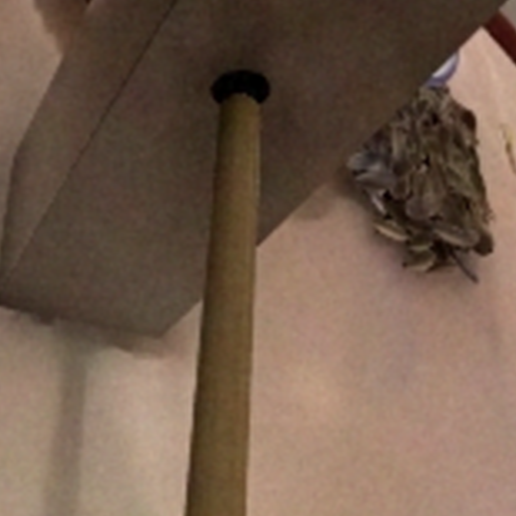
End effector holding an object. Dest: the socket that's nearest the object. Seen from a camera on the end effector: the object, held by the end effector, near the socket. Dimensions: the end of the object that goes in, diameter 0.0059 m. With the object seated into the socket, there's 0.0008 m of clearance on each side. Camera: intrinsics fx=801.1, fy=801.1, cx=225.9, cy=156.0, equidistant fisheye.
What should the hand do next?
Tilt the object's rear end 5° to the right, pivoting on its leading end. Move the object 1 mm nearer to the camera. Then push it straight in.
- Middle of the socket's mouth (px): x=241, y=90
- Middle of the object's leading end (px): x=240, y=102
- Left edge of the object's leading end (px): x=220, y=102
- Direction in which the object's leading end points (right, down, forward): [0.06, -0.81, 0.58]
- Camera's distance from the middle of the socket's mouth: 11.1 cm
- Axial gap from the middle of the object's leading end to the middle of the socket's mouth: 2 mm
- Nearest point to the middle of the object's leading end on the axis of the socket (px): x=241, y=99
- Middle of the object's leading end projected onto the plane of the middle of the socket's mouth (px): x=239, y=93
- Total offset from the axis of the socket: 1 mm
